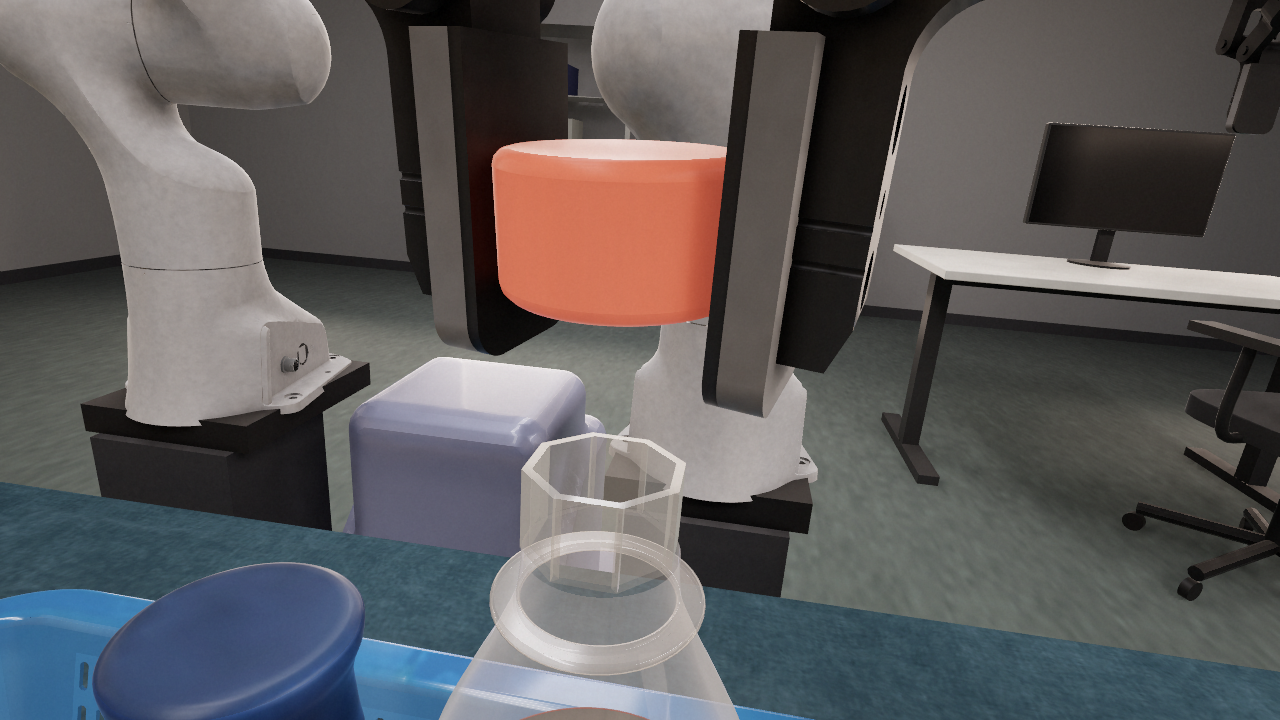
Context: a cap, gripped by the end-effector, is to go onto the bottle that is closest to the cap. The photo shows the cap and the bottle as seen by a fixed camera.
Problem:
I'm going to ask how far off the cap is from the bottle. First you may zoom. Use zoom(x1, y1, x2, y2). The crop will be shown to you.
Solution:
zoom(130, 0, 780, 650)
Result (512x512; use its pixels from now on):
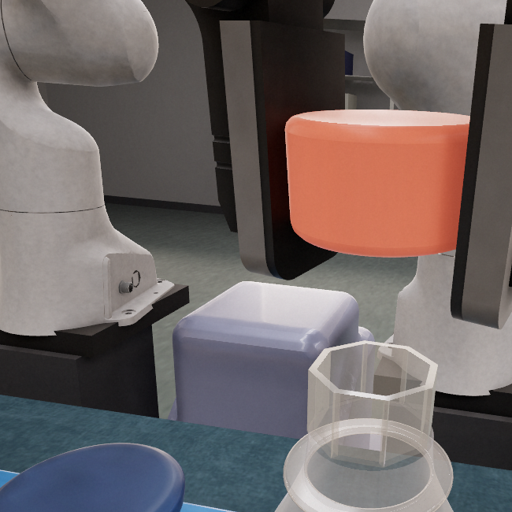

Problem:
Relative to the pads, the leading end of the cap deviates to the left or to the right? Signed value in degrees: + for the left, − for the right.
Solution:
-1

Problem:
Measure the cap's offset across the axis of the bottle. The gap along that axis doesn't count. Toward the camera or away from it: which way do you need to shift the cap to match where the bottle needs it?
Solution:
Away

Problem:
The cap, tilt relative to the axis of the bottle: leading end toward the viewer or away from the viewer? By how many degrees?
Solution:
Away, 5 degrees

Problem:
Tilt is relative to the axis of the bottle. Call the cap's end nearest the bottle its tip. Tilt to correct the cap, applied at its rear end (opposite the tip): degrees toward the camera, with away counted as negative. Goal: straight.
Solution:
-5°

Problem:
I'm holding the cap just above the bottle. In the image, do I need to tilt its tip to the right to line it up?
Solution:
No

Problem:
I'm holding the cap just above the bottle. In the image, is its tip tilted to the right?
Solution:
Yes
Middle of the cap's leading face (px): x=387, y=228
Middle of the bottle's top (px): x=374, y=366
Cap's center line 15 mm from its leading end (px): x=389, y=128
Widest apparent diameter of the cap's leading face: 190 px
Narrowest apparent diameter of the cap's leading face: 56 px
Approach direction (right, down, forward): [-0.07, 0.95, 0.29]
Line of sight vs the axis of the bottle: 64 degrees
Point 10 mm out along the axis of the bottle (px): x=377, y=316
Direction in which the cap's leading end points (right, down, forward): [-0.02, 0.92, 0.39]
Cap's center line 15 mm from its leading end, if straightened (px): x=394, y=127
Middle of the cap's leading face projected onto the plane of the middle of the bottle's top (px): x=377, y=386
